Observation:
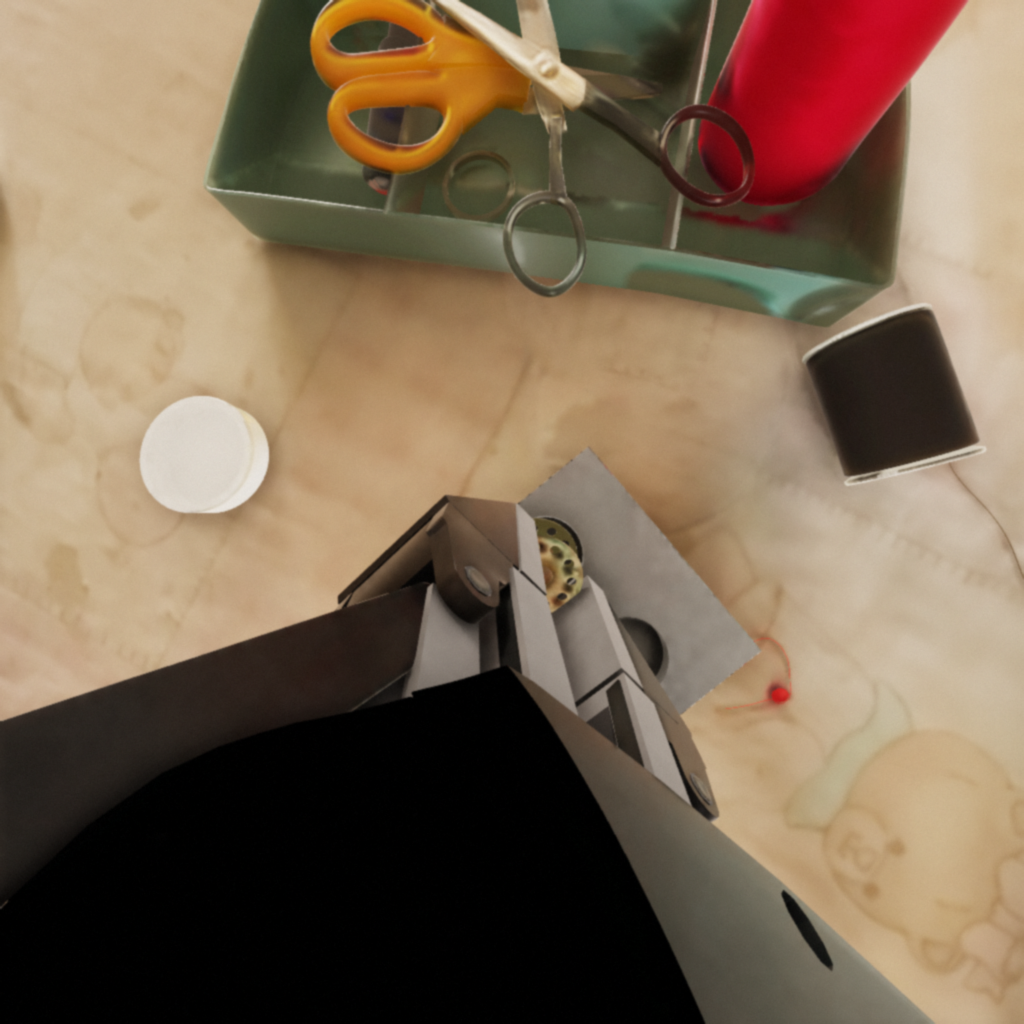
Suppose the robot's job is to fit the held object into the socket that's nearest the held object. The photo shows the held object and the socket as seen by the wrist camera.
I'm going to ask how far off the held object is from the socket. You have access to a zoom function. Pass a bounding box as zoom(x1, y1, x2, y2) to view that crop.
zoom(480, 480, 630, 630)
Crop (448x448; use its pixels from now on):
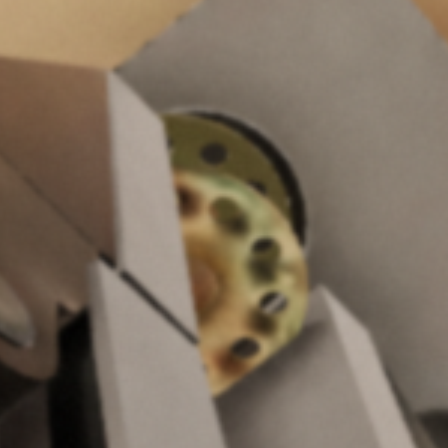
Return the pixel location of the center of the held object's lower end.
(172, 224)
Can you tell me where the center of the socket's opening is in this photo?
(197, 220)
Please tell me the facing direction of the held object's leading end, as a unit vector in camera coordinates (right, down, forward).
[0.05, -0.36, 0.93]
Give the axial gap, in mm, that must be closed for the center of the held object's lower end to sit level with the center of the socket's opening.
Can't tell exactly when looking along the axis: probably 11 to 25 mm. A look from the side would help.
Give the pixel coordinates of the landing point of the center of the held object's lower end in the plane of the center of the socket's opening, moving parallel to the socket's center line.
(177, 219)
